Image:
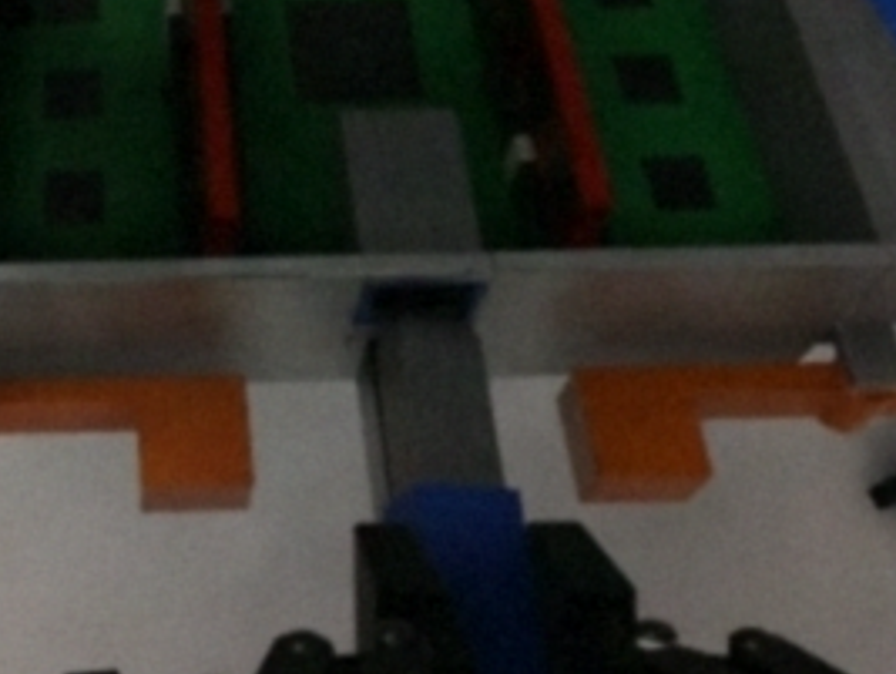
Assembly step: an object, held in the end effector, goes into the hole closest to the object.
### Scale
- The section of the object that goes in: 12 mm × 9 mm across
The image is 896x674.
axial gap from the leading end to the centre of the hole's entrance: 3.3 mm
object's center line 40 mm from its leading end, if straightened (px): [474, 636]
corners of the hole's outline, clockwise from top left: [378, 289], [474, 287], [460, 318], [368, 320]

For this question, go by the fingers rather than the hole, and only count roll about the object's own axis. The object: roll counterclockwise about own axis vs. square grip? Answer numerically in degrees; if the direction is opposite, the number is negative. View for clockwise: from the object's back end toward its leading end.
-13.8
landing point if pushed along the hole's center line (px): [420, 305]
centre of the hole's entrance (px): [420, 304]

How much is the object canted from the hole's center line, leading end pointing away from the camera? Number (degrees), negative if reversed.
-2.3

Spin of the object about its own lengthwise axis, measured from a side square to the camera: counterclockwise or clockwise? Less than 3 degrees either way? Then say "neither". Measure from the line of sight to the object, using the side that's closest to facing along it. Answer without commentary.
clockwise
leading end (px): [424, 327]
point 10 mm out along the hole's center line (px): [431, 372]

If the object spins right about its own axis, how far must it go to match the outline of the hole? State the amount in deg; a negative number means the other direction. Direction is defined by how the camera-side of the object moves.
-14.2

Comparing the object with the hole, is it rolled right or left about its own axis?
right
